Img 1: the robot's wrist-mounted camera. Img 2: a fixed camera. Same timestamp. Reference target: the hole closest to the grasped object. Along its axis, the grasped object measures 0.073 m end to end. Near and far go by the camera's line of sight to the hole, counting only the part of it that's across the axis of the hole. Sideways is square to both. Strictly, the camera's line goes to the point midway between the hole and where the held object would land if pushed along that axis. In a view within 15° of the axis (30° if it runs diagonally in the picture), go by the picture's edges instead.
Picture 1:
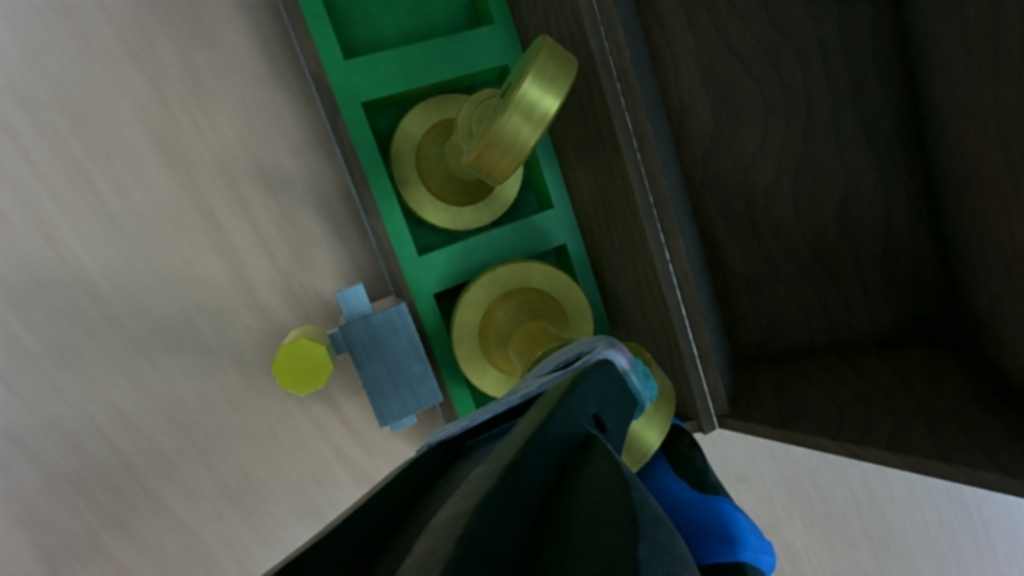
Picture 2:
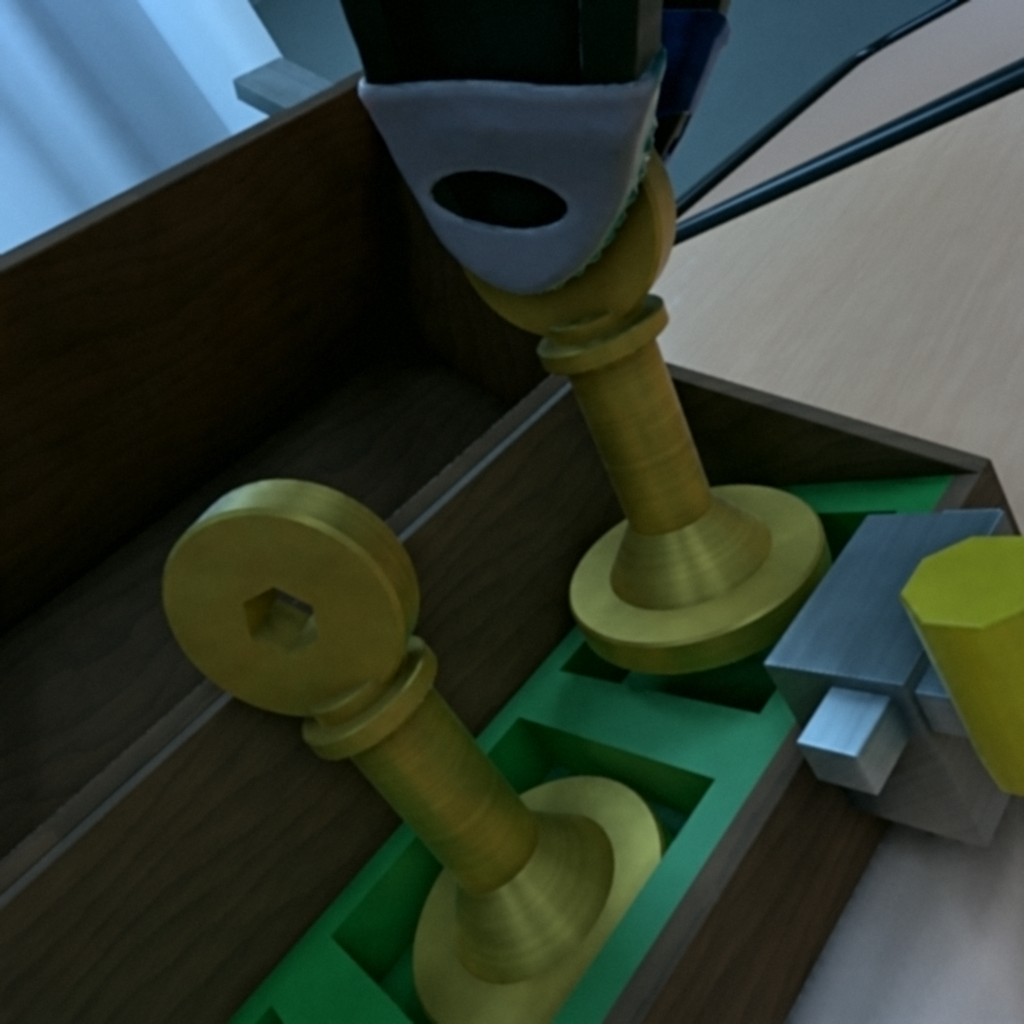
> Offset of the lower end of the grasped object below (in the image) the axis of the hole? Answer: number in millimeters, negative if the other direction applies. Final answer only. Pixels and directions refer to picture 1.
-1.2

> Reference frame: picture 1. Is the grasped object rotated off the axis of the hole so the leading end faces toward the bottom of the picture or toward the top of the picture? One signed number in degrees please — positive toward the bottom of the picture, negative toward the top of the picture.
-8

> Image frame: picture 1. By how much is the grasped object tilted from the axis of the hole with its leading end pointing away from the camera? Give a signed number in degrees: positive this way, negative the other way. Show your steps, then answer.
Leading end at [520, 327]
50 mm back along its center line: [574, 394]
If it were straight, that would be at [605, 365]
The difference has a component of 15.3 px nearer to the camera
At about 4.7 px/mm, that's 15.3 / 4.7 = 3.3 mm
Its back end leans asin(3.3 / 50) = 4° that way, so its leading end points further from the camera
So: 4

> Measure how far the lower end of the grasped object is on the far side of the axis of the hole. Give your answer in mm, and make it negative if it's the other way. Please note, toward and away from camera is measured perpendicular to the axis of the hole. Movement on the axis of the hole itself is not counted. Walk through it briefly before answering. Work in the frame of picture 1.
Picture 1: leading end at [520, 327], hole at [525, 334]
Picture 2: leading end at [699, 586], hole at [718, 595]
Let g be the gap along the axis, d the offset away from picture 1's camera, and s the offset downward in picture 1
s ≈ -1.2 mm
In picture 1 it looks -2.1 mm out along the axis: 0.36 g + 0.93 d + 0.01 s = -2.1
In picture 2 it looks 2.6 mm out along the axis: 0.85 g + 0.52 d - 0.06 s = 2.6
Solving: g = 5.7 mm, d = -4.5 mm
So: -4.5
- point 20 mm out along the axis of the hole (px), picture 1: [550, 346]
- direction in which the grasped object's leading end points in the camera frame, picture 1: [-0.18, -0.17, 0.97]
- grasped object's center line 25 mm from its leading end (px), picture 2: [648, 452]
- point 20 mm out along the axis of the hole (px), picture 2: [661, 499]
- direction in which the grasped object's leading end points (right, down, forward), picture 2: [0.40, 0.81, 0.42]
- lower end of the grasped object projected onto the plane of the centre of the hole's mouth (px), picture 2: [715, 613]
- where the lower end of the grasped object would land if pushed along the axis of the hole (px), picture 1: [514, 325]

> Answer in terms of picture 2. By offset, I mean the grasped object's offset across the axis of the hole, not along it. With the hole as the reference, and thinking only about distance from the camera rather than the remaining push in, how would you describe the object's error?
Closer to the camera than the target

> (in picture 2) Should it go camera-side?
No.

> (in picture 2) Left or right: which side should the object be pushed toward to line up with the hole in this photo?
right

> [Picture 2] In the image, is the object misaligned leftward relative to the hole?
Yes
